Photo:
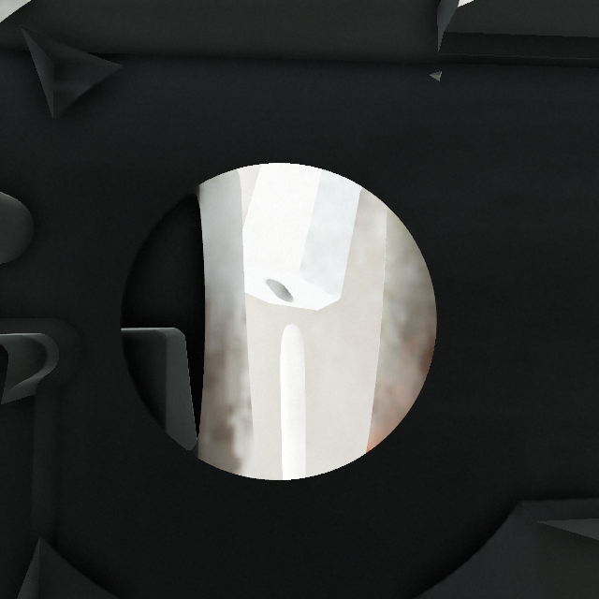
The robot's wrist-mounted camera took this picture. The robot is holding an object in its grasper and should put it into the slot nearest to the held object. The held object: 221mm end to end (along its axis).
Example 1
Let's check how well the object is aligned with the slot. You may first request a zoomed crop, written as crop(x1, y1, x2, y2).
crop(150, 160, 430, 440)
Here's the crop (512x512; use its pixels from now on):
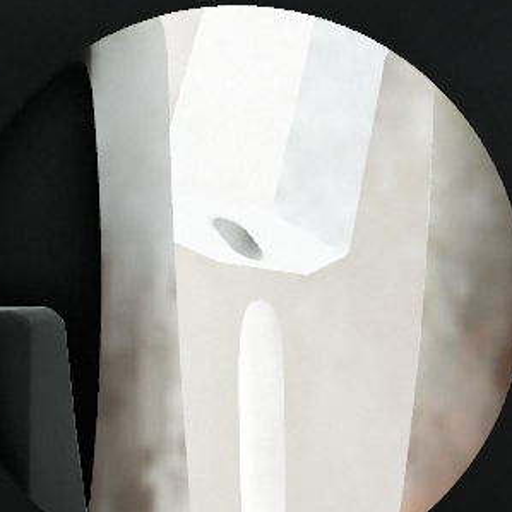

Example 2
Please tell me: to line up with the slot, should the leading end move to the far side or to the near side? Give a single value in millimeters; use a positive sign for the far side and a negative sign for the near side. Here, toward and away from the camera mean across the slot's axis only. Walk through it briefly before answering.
Leading end at (262, 301), slot at (239, 240)
Gap along the axis ≈ 7.5 mm
Pushed straight in, it lands at (270, 263)
Its miss has a component of 15.5 px to the far side
Scale that way ≈ 1.44 px/mm
Offset = 15.5 / 1.44 = 10.8 mm
So: -10.8

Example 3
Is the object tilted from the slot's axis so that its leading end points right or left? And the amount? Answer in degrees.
13° left
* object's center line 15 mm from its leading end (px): (263, 383)
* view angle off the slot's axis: 74°
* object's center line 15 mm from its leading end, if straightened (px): (244, 381)
